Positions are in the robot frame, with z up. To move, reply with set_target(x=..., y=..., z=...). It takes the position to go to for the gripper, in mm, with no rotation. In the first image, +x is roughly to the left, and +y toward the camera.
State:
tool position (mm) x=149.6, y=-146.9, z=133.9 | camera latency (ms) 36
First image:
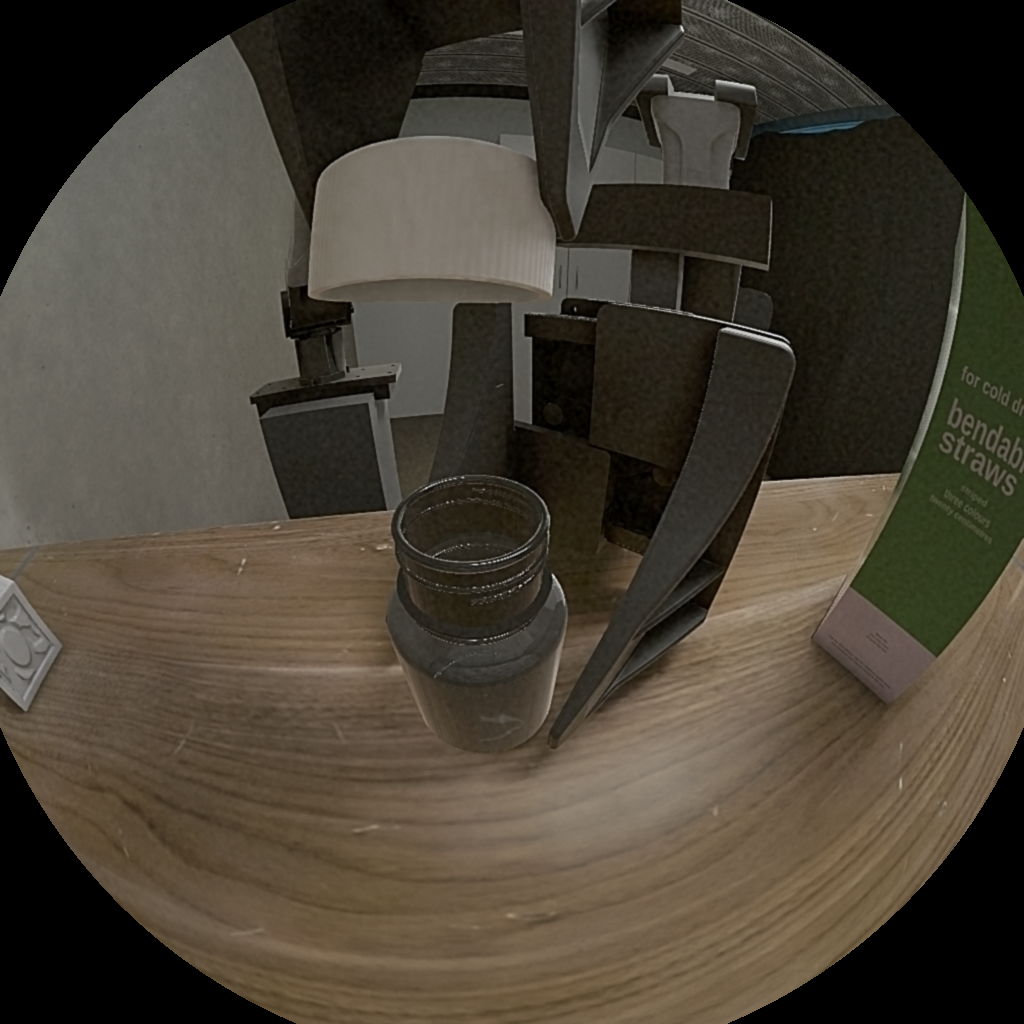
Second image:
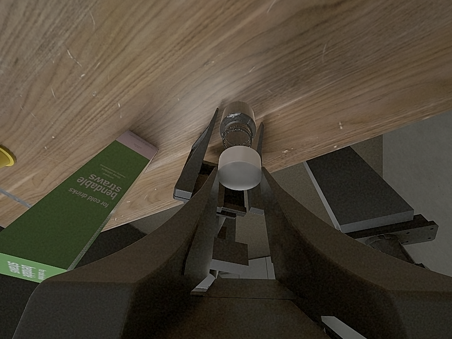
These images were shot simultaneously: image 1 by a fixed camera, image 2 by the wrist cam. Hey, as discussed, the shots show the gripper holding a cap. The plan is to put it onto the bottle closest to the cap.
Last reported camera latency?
36 ms
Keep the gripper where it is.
set_target(x=149.6, y=-146.9, z=133.9)
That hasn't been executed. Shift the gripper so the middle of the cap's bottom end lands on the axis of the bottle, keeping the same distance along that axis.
set_target(x=145.2, y=-149.9, z=133.9)
